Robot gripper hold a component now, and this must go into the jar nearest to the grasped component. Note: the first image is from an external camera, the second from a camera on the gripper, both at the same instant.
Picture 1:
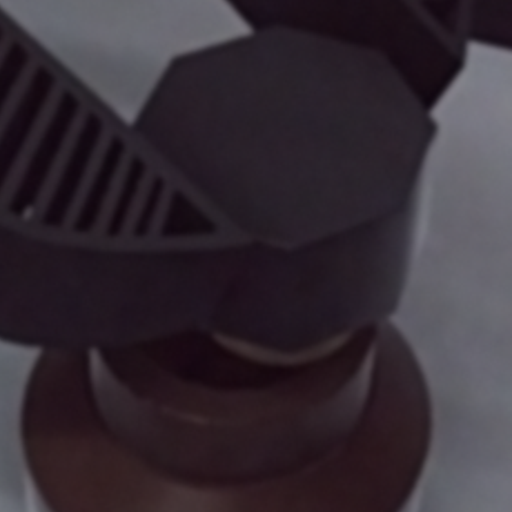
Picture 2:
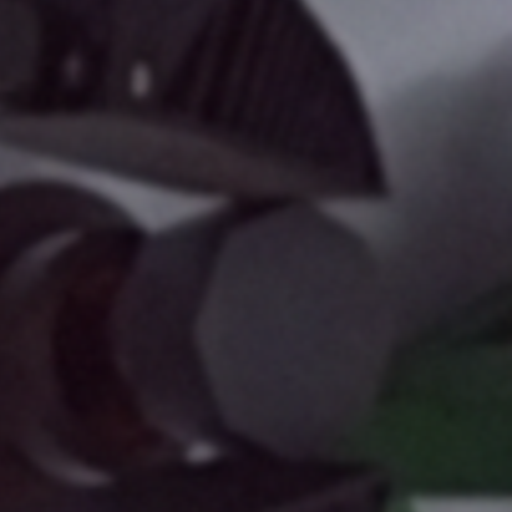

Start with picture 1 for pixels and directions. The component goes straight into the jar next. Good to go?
No. Tilt the component's tail end 3° right and 3° away from the camera, pivoting on its leading end. Move the component 5.6 mm left and 0.8 mm away from the camera. Then guide it straight in.
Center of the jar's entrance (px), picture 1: (235, 305)
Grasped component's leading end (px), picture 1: (283, 298)
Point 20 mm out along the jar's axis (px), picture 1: (241, 187)
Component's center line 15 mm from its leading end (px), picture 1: (283, 215)
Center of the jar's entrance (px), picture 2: (129, 352)
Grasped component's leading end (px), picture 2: (168, 329)
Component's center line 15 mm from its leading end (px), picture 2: (232, 329)
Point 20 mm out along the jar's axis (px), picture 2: (214, 343)
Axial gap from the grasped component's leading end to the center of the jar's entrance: 2.6 mm
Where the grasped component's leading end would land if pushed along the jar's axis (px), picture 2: (157, 330)
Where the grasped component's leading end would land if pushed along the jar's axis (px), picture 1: (282, 313)

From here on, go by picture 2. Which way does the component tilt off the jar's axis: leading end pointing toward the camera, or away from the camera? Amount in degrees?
Away, 1°
